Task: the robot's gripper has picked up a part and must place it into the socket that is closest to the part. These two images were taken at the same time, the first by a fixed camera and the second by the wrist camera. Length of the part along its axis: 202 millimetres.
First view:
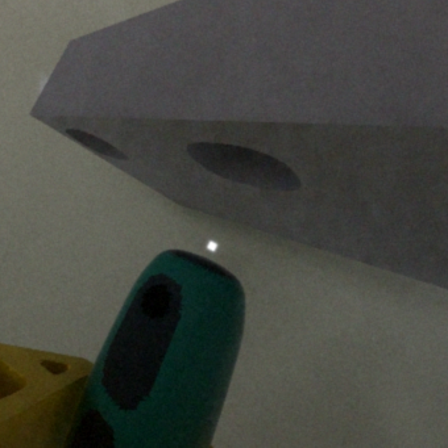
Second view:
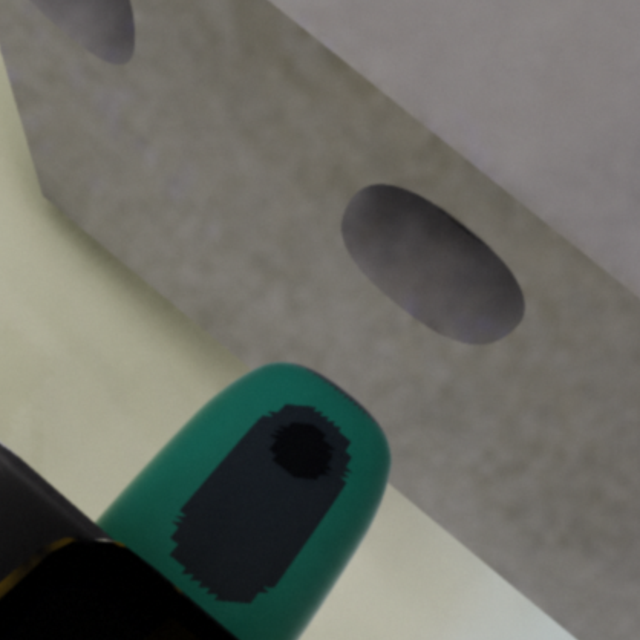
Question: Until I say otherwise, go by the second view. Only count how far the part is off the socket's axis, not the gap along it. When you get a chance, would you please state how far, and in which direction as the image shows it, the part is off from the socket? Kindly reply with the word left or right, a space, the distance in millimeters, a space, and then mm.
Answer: right 1.9 mm

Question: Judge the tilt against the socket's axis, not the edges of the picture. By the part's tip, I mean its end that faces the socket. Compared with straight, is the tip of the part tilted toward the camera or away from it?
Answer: The tip is tilted 1.5° away from the camera.

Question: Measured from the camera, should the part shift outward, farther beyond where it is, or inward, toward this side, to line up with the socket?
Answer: Outward

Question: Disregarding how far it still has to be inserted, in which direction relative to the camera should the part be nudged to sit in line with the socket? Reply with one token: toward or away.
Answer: away
